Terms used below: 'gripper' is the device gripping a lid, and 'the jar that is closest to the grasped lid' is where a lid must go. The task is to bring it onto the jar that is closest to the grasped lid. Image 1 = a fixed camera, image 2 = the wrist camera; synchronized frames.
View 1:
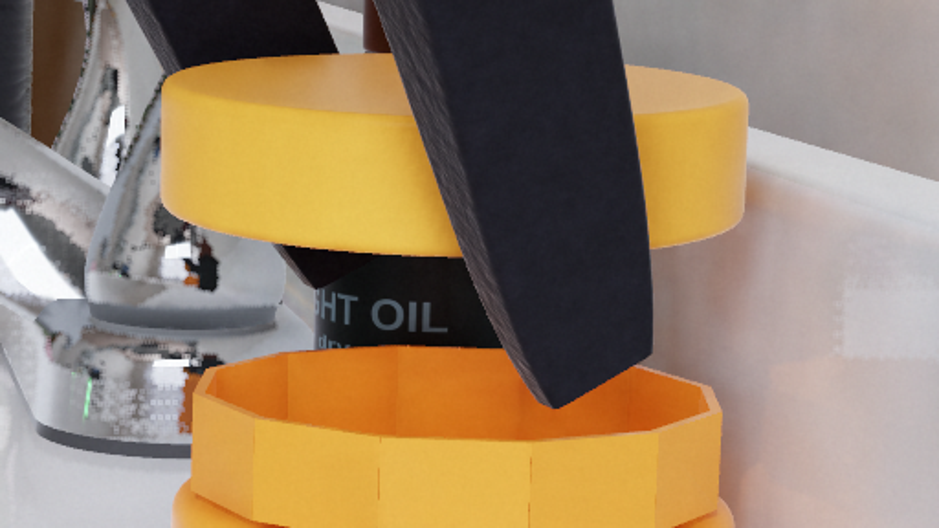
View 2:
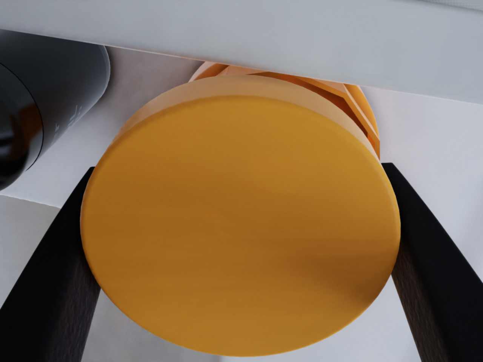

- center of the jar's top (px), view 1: [458, 388]
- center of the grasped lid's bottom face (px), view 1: [452, 209]
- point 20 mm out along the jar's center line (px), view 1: [464, 231]
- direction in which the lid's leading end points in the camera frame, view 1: [-0.03, 0.98, 0.17]
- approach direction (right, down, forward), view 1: [-0.04, 0.99, 0.14]
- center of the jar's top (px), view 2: [270, 178]
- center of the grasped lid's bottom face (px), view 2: [241, 211]
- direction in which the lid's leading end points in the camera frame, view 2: [0.03, -0.49, 0.87]
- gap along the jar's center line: 22 mm
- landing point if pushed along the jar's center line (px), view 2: [245, 174]
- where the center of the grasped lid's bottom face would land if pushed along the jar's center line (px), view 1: [446, 378]
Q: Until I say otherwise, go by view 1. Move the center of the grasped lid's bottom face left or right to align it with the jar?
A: right
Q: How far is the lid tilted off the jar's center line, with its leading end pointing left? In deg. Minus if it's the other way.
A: -1
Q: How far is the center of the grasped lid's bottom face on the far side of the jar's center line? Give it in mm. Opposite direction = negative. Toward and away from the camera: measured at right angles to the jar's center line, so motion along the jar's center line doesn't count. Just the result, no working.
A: 7
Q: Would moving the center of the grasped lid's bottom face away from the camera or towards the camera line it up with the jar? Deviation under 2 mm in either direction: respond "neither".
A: towards
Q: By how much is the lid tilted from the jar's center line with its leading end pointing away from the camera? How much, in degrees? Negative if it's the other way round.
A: 2
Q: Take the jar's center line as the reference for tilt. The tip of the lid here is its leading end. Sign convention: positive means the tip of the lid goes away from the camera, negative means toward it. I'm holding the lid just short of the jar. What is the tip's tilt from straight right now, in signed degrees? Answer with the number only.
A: 2
